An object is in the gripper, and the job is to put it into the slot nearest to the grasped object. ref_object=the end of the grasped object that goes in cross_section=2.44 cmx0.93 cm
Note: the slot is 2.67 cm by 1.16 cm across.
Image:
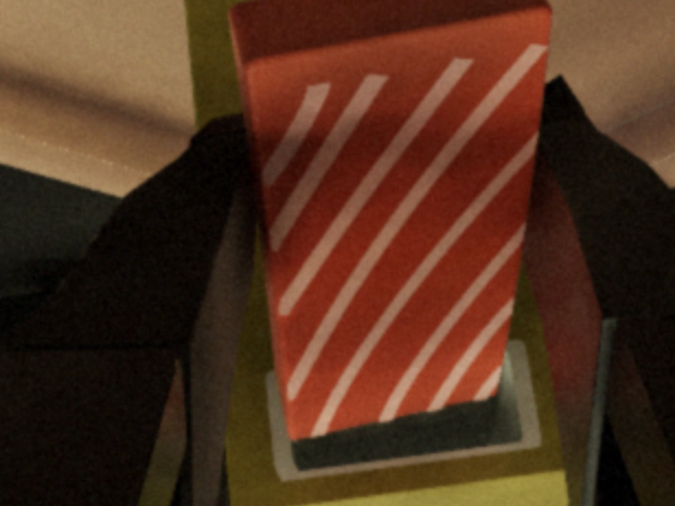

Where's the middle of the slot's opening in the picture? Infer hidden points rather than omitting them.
(403, 408)
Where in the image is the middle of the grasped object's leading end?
(386, 386)
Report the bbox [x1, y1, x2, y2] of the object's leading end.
[274, 330, 497, 444]
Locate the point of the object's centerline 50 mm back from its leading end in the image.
(388, 179)
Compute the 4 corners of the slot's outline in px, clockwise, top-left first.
(283, 376), (507, 348), (523, 441), (293, 472)
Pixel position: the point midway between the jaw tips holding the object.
(389, 116)
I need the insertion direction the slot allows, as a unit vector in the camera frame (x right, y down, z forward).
[-0.06, 0.46, 0.88]
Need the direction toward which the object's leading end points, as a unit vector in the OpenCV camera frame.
[-0.05, 0.50, 0.87]
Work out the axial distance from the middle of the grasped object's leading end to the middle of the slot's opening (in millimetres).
3 mm
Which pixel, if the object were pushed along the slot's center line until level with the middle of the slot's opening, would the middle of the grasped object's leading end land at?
(386, 395)
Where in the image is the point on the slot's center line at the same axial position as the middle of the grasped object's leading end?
(403, 399)
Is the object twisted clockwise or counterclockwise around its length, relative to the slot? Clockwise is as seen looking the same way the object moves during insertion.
Counterclockwise
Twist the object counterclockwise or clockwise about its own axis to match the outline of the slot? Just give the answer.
Clockwise
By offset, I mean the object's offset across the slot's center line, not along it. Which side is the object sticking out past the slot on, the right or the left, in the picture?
left
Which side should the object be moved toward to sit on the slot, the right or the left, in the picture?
right
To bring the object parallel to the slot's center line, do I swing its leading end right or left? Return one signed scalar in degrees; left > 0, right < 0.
0
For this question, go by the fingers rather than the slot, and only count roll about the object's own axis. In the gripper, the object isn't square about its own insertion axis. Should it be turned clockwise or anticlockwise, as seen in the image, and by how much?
clockwise, 12°
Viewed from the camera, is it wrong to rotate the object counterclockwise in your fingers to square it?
Yes
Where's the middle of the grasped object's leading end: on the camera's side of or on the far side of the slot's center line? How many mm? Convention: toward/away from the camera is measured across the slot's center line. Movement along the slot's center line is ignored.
Far side, 2 mm
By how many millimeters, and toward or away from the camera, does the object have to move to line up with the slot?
2 mm toward the camera.
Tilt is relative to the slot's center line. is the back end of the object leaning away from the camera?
yes
